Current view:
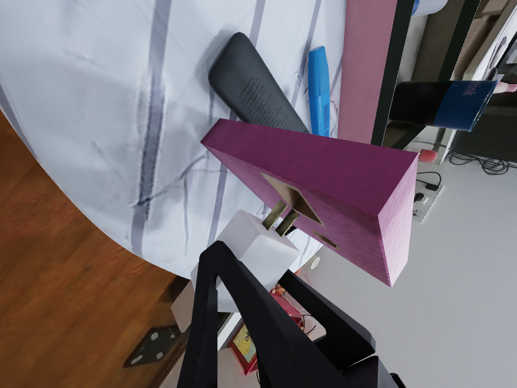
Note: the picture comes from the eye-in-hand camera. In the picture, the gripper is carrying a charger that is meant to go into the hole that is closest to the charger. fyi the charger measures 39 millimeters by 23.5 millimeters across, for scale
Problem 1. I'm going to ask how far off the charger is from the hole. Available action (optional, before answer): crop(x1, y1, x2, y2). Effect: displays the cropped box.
crop(190, 120, 420, 350)
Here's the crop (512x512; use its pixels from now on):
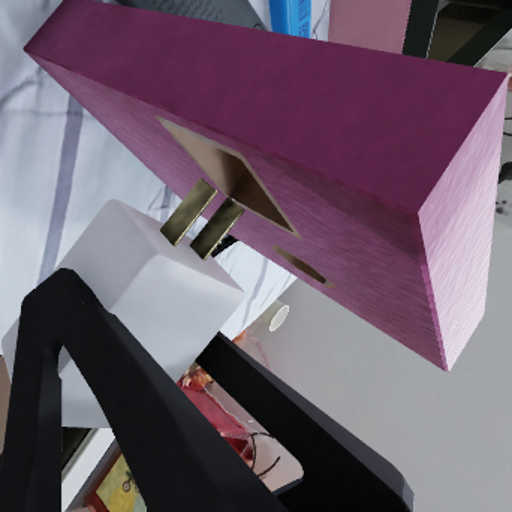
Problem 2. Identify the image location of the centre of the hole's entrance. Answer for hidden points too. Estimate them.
[233, 181]
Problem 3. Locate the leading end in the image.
[223, 194]
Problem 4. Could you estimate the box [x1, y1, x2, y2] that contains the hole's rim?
[164, 123, 294, 233]
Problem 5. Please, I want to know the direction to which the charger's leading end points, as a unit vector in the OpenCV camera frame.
[0.61, -0.79, -0.09]
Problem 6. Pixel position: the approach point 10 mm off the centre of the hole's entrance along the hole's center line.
[210, 212]
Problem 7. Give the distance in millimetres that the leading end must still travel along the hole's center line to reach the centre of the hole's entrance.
4.5 mm
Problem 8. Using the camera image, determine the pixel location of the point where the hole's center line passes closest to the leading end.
[222, 195]
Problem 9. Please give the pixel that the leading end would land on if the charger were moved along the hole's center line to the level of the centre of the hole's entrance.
[234, 179]
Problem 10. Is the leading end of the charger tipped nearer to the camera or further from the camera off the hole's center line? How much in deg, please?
12.0° nearer
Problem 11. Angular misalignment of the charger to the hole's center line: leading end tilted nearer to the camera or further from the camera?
nearer
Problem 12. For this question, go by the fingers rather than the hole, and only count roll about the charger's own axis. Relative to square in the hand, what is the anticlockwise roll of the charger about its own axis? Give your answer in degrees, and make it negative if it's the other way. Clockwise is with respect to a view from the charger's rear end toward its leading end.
13.5
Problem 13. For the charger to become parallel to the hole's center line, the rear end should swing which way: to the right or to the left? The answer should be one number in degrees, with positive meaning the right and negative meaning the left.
2.3
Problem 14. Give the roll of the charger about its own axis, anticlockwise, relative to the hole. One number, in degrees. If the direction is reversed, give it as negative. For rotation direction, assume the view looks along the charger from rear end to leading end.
4.6
